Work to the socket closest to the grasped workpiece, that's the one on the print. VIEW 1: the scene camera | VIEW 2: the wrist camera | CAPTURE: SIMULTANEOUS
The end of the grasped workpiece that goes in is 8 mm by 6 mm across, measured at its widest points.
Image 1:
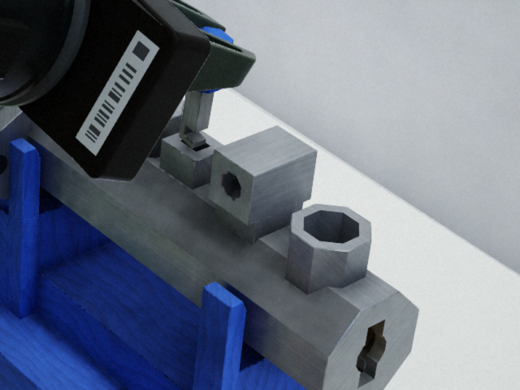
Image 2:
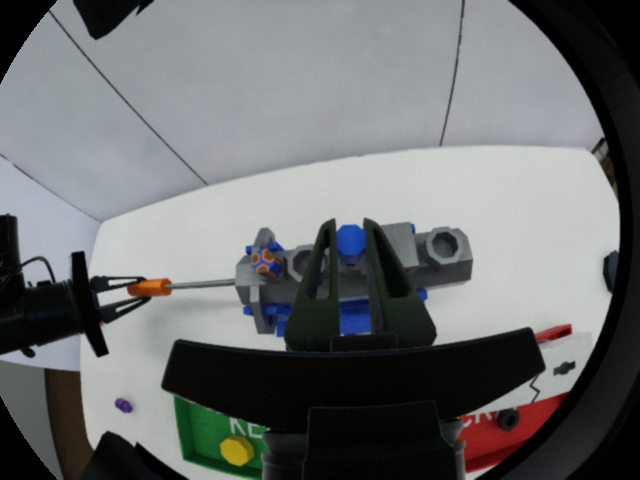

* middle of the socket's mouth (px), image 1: [195, 143]
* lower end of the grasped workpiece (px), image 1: [191, 140]
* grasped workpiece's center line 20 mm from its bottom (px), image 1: [199, 94]
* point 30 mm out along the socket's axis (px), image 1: [202, 67]
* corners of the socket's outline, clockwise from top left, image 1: [179, 140], [194, 135], [211, 146], [196, 151]
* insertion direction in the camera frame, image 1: [-0.10, 0.84, 0.54]
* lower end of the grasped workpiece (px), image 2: [348, 262]
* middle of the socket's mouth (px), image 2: [346, 259]
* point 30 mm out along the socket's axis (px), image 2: [340, 243]
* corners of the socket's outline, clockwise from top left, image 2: [339, 255], [352, 253], [353, 263], [340, 265]
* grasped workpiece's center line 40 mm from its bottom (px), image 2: [350, 241]
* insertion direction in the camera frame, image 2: [0.21, 0.37, 0.90]
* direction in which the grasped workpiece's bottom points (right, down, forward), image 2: [0.08, 0.35, 0.93]
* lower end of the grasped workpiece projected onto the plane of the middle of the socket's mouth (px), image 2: [348, 263]
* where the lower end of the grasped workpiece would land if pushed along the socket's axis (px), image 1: [191, 147]
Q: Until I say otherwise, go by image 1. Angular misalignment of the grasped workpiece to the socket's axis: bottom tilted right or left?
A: left
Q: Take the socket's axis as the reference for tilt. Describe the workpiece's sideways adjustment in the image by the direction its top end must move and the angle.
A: Left, 3°
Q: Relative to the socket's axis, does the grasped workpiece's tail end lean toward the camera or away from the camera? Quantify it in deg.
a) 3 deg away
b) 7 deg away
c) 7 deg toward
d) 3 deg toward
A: c
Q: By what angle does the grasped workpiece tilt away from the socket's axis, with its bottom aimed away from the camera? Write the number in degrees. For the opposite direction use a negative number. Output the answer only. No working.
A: 7
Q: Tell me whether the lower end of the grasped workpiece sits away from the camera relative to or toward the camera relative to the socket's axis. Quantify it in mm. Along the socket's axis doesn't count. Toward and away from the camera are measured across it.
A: toward, 3.2 mm
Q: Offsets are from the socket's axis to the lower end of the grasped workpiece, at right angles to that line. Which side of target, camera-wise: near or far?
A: Near.
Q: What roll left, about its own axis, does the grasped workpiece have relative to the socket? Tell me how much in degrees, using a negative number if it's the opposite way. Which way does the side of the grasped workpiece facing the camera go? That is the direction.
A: 2
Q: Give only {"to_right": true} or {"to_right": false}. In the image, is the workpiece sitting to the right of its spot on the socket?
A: {"to_right": false}
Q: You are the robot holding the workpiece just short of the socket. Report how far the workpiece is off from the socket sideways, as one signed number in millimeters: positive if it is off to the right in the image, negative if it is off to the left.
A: -1.3 mm
